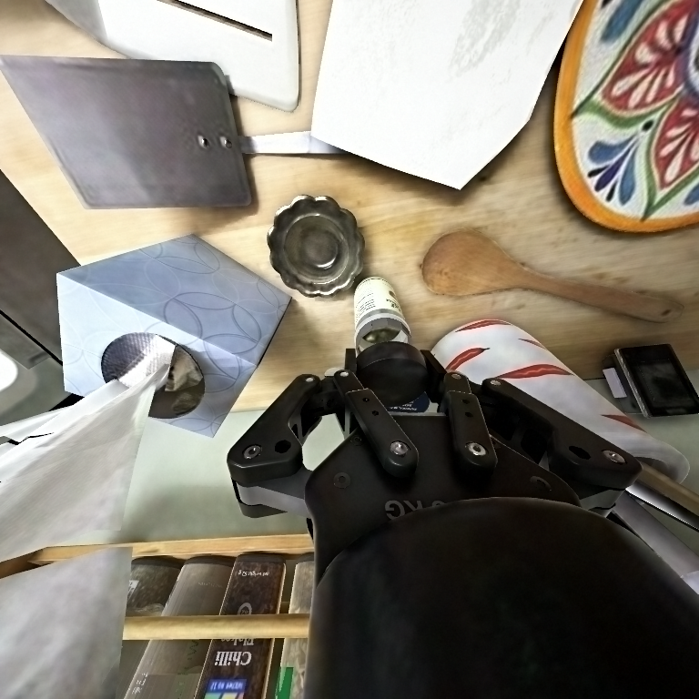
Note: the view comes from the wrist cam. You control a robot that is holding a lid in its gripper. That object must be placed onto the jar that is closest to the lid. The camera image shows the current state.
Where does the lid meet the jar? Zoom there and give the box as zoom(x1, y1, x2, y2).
zoom(320, 300, 440, 420)
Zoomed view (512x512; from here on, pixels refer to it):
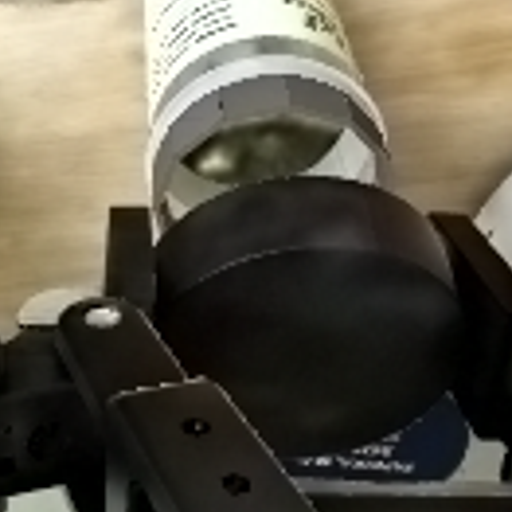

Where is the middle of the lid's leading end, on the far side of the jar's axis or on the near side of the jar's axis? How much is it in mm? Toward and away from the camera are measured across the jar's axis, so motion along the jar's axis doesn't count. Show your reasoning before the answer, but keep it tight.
Leading end at (290, 293), jar at (274, 210)
Gap along the axis ≈ 23.5 mm
Pushed straight on, it lands at (273, 209)
Its miss has a component of 0.8 px to the near side
Scale that way ≈ 4.27 px/mm
Offset = 0.8 / 4.27 = 0.2 mm
Answer: Near side, 0.2 mm

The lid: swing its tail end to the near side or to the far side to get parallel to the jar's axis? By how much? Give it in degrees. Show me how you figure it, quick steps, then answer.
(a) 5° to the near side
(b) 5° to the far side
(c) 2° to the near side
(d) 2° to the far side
If it were straight, the lid would be seen about 42° from end-on
It's seen about 47° from end-on
Its tail end leans 47 - 42 = 5° to the far side, so its leading end points to the near side
Answer: a

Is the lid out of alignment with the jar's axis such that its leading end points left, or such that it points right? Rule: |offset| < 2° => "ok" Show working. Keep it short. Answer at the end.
Leading end at (290, 293)
10 mm back along its center line: (298, 339)
If it were straight, that would be at (298, 336)
The difference has a component of 1.1 px left
At about 6.4 px/mm, that's 1.1 / 6.4 = 0.2 mm
Its tail end leans asin(0.2 / 10) = 1° that way, so its leading end points right
Answer: ok
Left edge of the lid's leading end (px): (140, 319)
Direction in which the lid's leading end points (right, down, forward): [0.00, -0.66, 0.75]
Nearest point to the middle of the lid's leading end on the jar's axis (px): (291, 294)
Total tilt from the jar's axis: 5°
